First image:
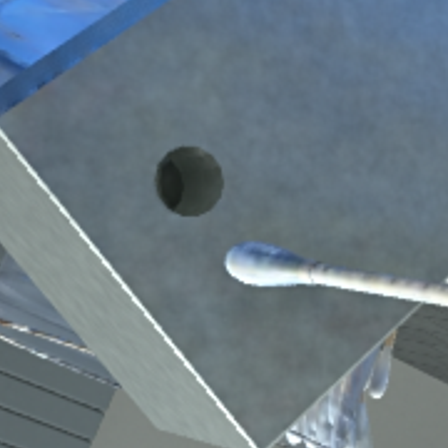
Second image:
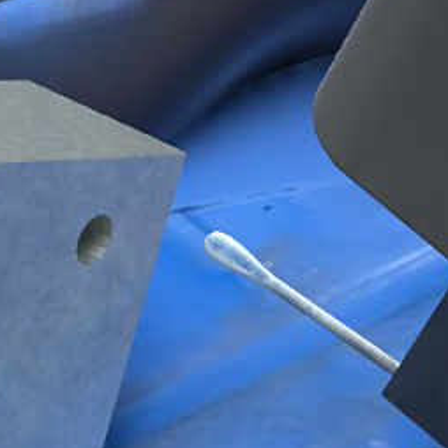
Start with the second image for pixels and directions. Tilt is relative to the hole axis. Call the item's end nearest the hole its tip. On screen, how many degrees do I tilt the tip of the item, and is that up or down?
7°, down
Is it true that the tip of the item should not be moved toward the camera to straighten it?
No
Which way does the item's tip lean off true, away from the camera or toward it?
Away
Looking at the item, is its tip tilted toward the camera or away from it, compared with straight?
away
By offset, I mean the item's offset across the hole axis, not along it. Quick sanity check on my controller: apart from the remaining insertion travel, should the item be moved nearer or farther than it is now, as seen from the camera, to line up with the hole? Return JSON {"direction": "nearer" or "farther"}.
{"direction": "farther"}
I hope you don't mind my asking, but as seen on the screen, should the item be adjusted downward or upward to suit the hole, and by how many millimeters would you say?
Downward, 8.2 mm
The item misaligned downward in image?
No
